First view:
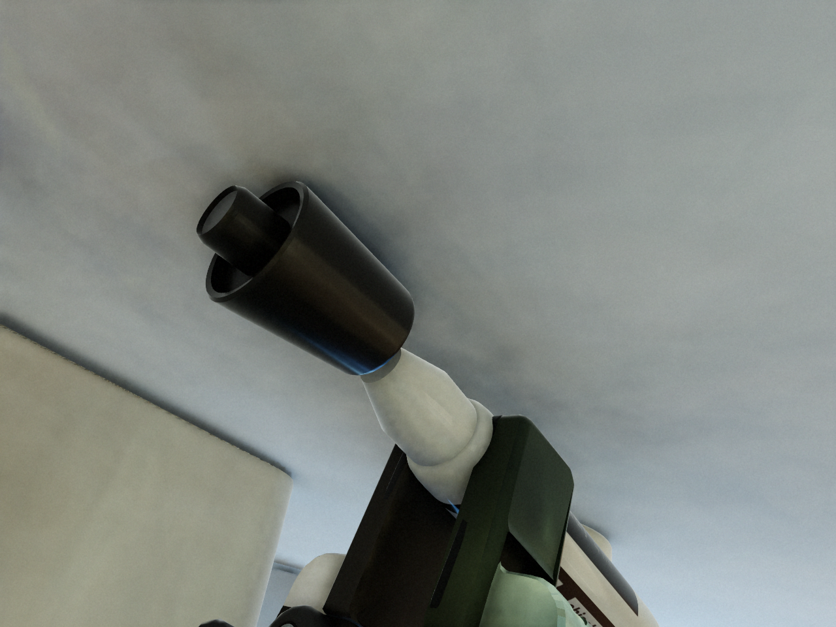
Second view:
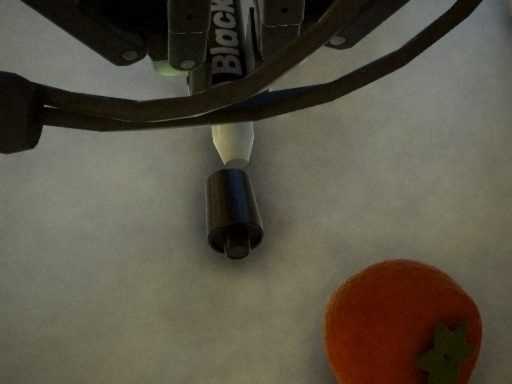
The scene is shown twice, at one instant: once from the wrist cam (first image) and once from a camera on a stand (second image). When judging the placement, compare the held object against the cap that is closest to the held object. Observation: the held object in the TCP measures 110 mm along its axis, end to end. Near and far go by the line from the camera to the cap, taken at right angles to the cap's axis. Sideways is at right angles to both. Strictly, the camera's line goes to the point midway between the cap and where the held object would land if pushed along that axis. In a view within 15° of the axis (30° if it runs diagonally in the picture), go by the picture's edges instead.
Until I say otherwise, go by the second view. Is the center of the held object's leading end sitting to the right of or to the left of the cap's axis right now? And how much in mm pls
right, 4.0 mm
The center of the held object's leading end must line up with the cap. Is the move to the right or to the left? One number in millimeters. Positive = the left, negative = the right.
4.0
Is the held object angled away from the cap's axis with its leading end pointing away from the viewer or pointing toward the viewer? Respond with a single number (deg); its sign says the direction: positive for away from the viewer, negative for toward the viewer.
12.1
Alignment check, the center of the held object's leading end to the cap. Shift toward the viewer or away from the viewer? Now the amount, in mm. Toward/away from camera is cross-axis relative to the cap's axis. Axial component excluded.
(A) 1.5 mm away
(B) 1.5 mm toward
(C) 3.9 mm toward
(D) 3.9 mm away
A
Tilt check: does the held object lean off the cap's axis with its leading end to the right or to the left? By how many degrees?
left, 1.6°
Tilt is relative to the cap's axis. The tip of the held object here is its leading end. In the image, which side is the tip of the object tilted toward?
Left
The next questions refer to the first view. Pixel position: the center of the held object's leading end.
[380, 363]
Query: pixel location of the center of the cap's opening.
[375, 330]
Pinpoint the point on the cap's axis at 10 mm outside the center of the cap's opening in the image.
[415, 361]
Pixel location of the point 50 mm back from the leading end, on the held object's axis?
[522, 520]
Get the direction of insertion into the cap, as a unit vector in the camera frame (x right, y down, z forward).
[-0.61, -0.52, -0.60]
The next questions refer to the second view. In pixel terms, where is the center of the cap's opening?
[227, 182]
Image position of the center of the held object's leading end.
[236, 163]
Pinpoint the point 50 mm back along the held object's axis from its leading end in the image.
[221, 42]
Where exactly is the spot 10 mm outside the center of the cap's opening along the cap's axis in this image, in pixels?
[224, 159]
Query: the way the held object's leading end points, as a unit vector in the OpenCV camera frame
[0.12, 0.90, -0.42]
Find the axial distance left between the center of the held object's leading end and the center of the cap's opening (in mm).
6.1 mm
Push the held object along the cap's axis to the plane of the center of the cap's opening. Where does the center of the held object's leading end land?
[238, 177]
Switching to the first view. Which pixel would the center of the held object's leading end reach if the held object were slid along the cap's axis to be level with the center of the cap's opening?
[354, 344]
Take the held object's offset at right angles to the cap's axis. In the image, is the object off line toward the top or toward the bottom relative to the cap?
Toward the bottom
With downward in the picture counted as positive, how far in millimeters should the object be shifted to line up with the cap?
-3.6 mm
